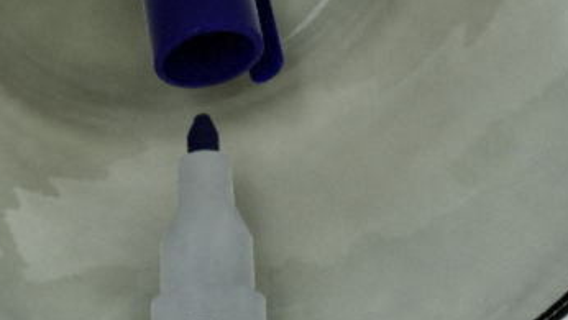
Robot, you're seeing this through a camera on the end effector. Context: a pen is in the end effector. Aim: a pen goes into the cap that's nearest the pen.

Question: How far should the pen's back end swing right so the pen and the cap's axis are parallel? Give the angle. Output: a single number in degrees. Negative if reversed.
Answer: 8

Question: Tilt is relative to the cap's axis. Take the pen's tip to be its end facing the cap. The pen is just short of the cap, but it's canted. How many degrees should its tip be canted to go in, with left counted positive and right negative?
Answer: +8°

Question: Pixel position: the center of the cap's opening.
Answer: [208, 58]

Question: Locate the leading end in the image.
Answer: [202, 114]

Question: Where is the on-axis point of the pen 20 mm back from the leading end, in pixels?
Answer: [206, 245]

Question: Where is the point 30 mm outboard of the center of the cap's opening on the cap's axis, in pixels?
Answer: [244, 249]

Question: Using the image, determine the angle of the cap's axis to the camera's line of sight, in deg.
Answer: 59 degrees

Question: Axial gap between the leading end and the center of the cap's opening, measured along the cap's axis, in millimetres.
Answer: 8.4 mm

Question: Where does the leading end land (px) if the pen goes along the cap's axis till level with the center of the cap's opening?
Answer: [192, 62]

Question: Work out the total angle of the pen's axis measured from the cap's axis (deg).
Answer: 8 degrees
